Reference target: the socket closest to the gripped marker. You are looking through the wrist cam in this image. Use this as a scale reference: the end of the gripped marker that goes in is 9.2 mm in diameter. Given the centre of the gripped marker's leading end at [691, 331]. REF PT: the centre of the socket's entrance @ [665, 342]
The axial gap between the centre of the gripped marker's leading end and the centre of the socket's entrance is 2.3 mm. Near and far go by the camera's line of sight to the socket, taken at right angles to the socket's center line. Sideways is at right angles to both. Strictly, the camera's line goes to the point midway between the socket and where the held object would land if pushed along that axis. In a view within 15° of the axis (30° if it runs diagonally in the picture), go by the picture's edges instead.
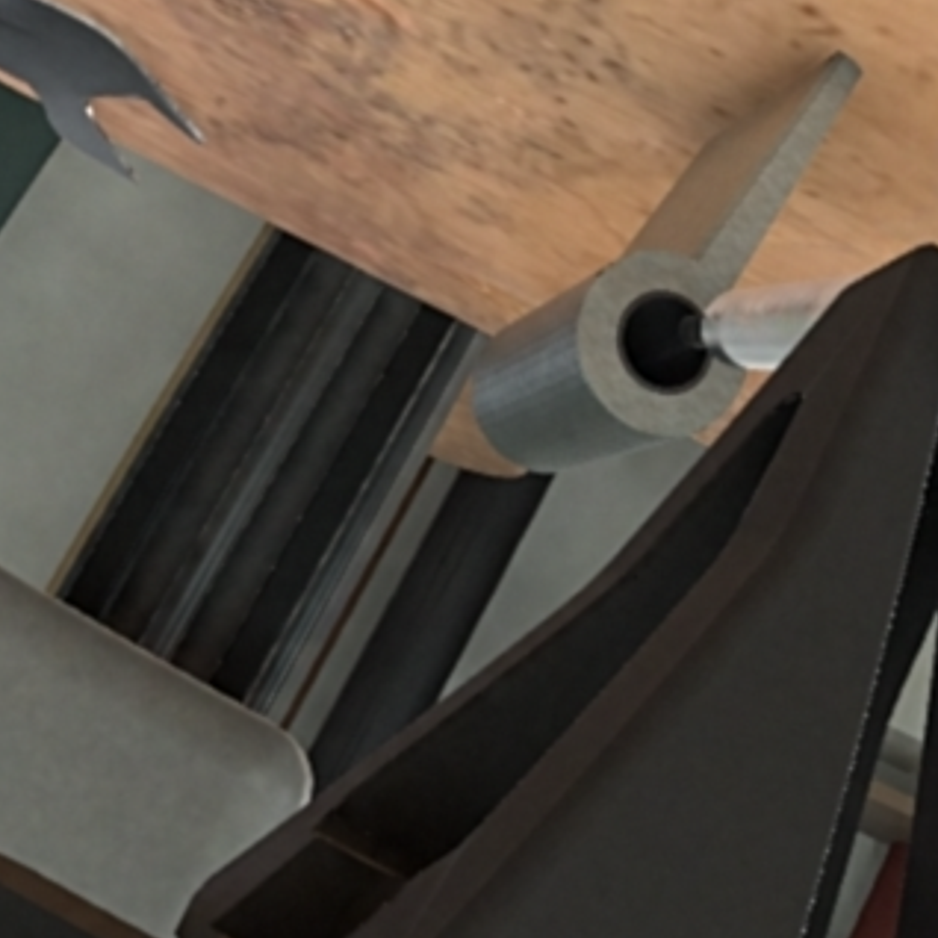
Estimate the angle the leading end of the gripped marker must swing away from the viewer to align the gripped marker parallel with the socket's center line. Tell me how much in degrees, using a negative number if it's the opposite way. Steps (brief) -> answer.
Leading end at [691, 331]
30 mm back along its center line: [766, 327]
If it were straight, that would be at [804, 281]
The difference has a component of 49.3 px toward the viewer
At about 7.65 px/mm, that's 49.3 / 7.65 = 6.4 mm
Its back end leans asin(6.4 / 30) = 12° that way, so its leading end points away from the viewer
Answer: -12
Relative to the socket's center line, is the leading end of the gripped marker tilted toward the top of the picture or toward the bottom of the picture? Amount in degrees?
Up, 6 degrees
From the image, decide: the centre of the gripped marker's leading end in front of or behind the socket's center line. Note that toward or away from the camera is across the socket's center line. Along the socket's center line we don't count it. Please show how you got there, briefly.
Leading end at [691, 331], socket at [665, 342]
Gap along the axis ≈ 2.3 mm
Pushed straight in, it lands at [684, 334]
Its miss has a component of 20.4 px away from the viewer
Scale that way ≈ 6.82 px/mm
Offset = 20.4 / 6.82 = 3.0 mm
Answer: Behind
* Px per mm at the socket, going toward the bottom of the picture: 7.7
